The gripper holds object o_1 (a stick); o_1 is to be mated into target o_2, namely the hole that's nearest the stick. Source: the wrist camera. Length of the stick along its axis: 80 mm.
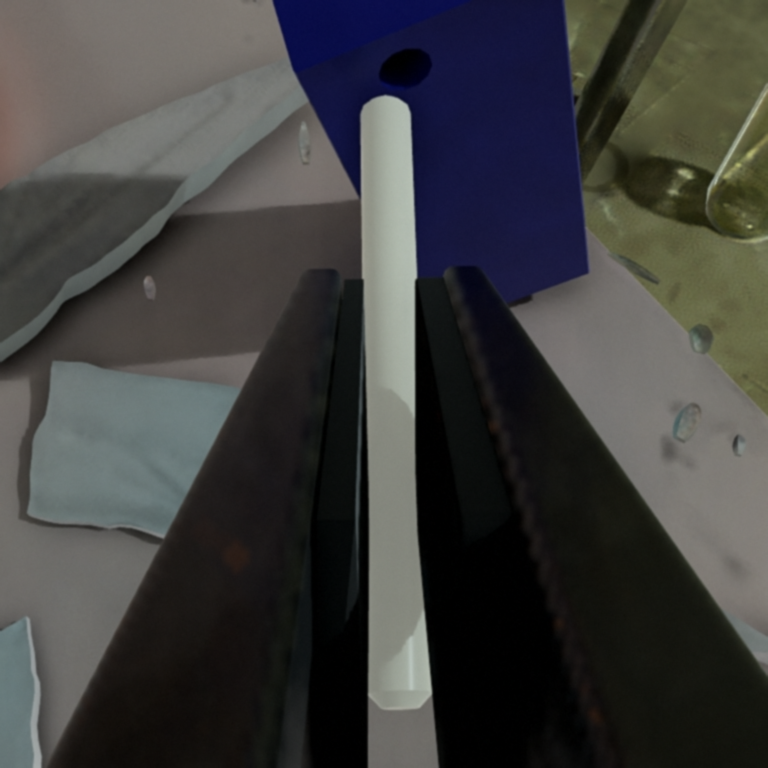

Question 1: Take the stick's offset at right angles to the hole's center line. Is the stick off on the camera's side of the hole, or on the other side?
the other side
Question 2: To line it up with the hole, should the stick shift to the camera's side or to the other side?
the camera's side
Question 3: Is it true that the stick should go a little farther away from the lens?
No
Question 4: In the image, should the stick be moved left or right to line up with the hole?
Right
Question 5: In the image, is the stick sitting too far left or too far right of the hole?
Left
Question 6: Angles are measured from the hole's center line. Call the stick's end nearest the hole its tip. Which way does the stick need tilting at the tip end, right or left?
Left
